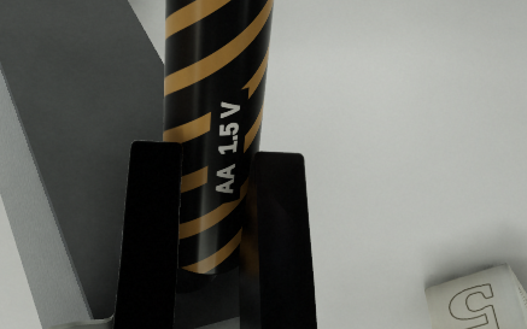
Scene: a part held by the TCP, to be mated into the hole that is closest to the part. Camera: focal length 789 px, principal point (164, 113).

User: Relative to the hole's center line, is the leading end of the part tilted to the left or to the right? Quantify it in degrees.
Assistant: 11 degrees right
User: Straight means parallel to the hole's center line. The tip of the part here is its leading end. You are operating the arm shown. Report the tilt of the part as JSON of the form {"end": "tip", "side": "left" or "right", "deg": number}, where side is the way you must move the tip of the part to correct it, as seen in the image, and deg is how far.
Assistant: {"end": "tip", "side": "left", "deg": 11}
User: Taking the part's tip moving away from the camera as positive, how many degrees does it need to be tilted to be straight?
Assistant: 8°
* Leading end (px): (205, 246)
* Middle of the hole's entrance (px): (173, 251)
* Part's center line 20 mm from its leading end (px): (211, 146)
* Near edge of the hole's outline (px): (160, 290)
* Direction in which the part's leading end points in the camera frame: [-0.01, 0.84, 0.55]
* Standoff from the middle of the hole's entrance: 3.1 mm
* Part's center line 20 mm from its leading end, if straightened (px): (232, 163)
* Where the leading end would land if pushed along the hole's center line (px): (201, 257)
